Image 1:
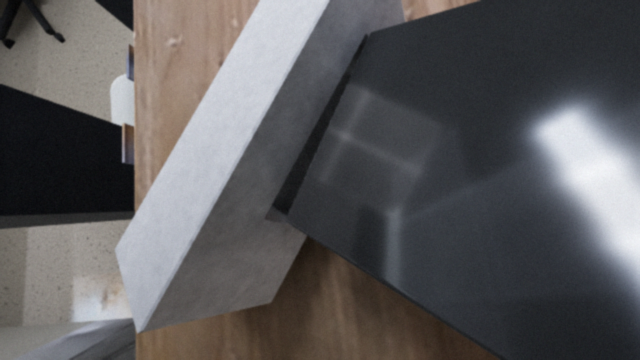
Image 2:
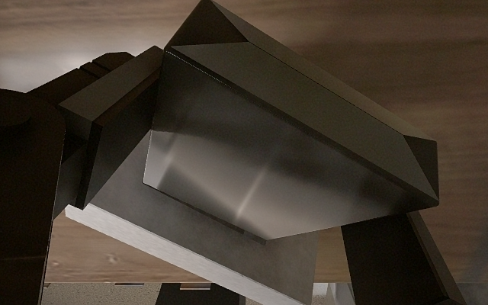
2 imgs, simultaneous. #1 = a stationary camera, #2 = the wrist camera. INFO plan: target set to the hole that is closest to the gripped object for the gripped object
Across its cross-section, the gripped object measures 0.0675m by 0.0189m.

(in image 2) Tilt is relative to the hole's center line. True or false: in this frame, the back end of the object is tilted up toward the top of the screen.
False
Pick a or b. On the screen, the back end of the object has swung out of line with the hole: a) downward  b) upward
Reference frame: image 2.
a
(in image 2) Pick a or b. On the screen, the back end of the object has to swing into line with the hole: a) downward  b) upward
b
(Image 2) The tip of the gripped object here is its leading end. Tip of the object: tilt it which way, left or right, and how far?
7° to the left
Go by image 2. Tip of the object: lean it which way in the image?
Left
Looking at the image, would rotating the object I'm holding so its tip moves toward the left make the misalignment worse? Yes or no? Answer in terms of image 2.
No
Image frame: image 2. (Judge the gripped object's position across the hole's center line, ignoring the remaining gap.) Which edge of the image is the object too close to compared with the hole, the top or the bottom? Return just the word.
bottom
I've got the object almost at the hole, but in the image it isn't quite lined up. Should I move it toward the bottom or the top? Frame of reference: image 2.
top
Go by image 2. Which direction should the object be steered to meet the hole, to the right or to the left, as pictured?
It should be steered to the right.
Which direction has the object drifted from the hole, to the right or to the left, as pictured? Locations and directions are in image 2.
It has drifted to the left.
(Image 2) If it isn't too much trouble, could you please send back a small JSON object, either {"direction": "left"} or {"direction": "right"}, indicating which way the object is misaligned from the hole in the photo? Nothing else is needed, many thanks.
{"direction": "left"}
